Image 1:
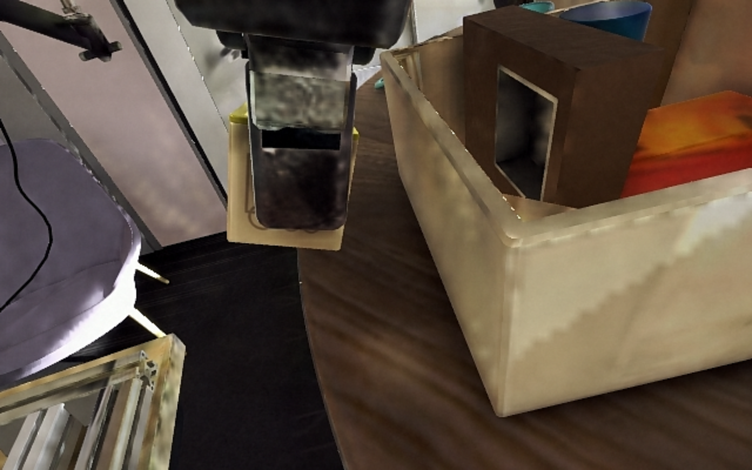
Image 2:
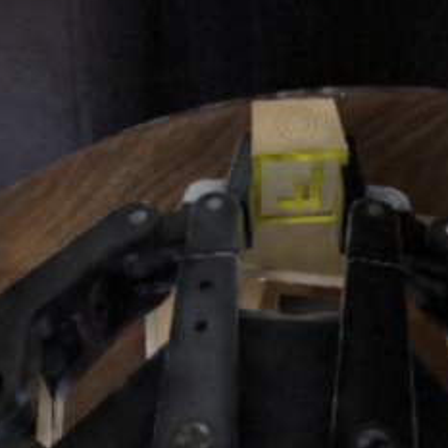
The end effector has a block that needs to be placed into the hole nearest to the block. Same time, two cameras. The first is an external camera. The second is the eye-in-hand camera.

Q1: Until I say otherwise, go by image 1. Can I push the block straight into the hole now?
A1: No. Swing the block's rear end 21° toward the bottom of the picture and 11° away from the viewer, pivoting on its leading end. Twist it 12° clockwise, as seen from its rear end. Shift the block 10.6 mm away from the viewer. Then slide it straight in.

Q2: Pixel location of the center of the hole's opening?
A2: (518, 139)

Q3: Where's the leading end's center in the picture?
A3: (344, 179)

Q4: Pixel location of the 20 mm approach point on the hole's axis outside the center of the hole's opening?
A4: (456, 154)

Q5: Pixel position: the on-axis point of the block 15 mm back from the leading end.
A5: (289, 172)

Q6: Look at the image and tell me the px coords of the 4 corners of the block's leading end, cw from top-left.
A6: (347, 115), (360, 134), (340, 252), (333, 210)

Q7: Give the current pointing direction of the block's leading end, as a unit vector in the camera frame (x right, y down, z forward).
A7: [0.97, 0.09, 0.24]

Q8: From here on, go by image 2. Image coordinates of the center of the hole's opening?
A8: (313, 322)

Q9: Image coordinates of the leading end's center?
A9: (293, 190)

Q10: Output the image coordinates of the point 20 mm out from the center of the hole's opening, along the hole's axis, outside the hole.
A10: (315, 275)

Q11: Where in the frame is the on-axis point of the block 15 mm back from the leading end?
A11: (294, 157)

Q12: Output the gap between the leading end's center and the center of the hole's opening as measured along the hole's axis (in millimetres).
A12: 55.8

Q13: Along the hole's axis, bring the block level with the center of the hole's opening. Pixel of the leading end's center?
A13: (289, 329)

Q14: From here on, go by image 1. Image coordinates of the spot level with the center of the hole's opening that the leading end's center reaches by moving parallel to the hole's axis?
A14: (534, 133)
